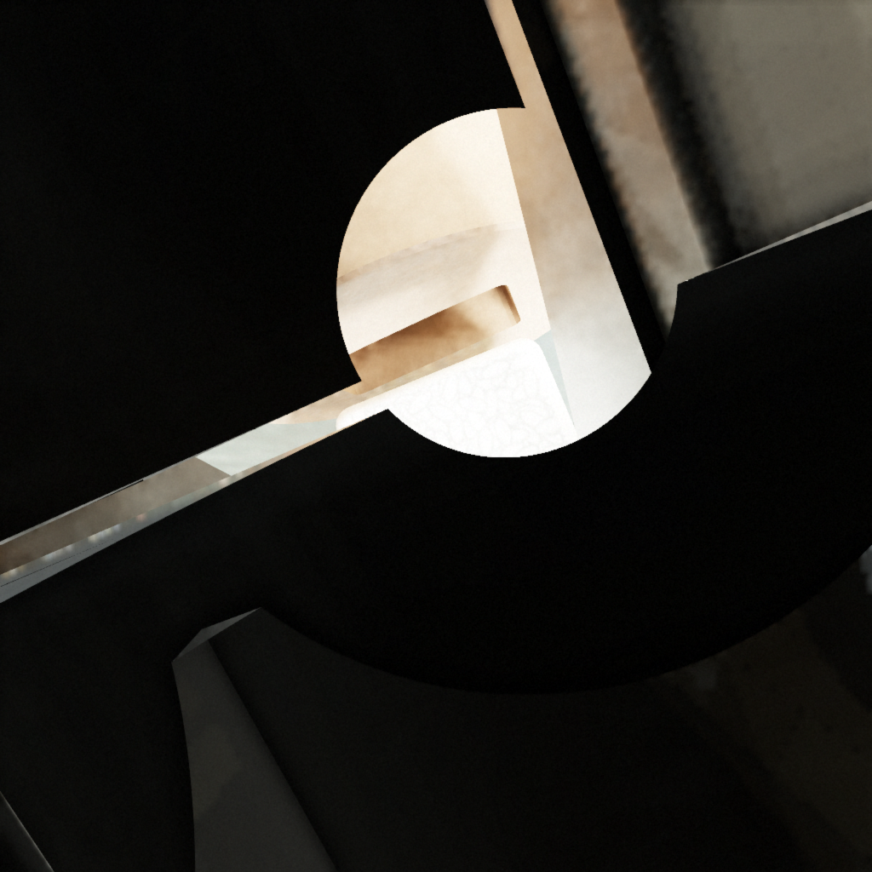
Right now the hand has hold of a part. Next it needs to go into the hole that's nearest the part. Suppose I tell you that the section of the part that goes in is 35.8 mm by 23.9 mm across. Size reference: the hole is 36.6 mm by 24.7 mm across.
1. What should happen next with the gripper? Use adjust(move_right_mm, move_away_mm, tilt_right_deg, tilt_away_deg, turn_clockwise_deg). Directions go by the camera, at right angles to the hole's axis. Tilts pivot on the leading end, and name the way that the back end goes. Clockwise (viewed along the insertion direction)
adjust(-0.4, 0.2, 0, 0, -6)
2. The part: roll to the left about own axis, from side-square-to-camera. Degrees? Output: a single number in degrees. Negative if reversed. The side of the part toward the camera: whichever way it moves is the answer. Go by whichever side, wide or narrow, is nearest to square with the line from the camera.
+3.3
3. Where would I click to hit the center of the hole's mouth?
(421, 346)
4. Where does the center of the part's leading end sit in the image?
(438, 385)
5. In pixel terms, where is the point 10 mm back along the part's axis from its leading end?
(458, 437)
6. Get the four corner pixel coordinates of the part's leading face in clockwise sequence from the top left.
(330, 411), (529, 328), (528, 363), (367, 429)
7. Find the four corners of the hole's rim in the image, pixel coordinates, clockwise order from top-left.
(303, 375), (505, 280), (521, 322), (358, 395)
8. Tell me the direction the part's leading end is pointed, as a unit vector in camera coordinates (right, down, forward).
[-0.35, -0.92, 0.16]
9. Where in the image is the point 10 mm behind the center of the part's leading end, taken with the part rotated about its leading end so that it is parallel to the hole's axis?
(458, 437)
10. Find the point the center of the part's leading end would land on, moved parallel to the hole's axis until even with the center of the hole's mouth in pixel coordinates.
(422, 345)
